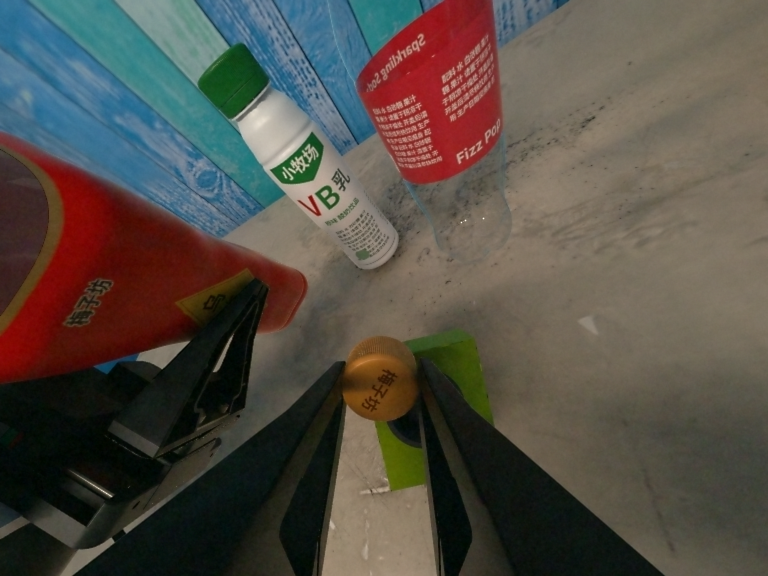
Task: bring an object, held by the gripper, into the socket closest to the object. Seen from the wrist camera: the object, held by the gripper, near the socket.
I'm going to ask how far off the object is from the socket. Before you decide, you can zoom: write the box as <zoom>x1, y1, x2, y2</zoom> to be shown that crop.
<zoom>220, 200, 510, 490</zoom>
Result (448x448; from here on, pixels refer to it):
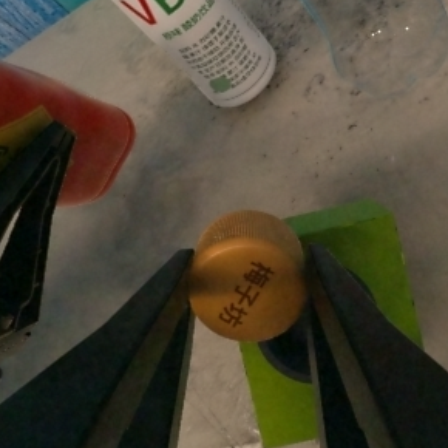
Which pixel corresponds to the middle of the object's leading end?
[249, 258]
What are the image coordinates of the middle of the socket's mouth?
[316, 322]
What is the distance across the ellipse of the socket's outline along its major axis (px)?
109 px
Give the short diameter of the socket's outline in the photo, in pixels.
106 px
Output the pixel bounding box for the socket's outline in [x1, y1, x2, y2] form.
[262, 268, 370, 375]
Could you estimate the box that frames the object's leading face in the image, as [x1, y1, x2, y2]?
[195, 209, 302, 304]
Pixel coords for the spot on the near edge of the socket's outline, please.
[307, 269]
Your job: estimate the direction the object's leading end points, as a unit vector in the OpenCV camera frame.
[0.02, -0.25, 0.97]
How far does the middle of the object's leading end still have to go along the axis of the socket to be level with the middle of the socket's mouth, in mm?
7.7 mm
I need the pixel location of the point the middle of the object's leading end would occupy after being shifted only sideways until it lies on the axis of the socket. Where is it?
[320, 337]
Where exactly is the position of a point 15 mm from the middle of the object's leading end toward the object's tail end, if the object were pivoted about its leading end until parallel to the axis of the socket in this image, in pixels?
[247, 281]
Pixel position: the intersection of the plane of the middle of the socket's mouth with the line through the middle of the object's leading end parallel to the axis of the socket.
[249, 249]
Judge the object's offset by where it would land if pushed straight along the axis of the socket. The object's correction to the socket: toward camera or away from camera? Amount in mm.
Away from camera, 25.3 mm.
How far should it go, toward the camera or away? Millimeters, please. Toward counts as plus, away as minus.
-25.3 mm
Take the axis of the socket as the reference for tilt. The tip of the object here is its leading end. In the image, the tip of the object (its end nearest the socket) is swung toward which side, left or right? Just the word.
right
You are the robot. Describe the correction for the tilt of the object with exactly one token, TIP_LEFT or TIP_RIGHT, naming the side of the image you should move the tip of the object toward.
TIP_LEFT
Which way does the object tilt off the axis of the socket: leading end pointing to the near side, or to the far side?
Near side
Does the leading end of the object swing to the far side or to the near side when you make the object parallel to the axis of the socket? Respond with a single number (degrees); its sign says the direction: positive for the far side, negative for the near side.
12.9
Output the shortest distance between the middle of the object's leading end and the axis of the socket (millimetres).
30.1 mm
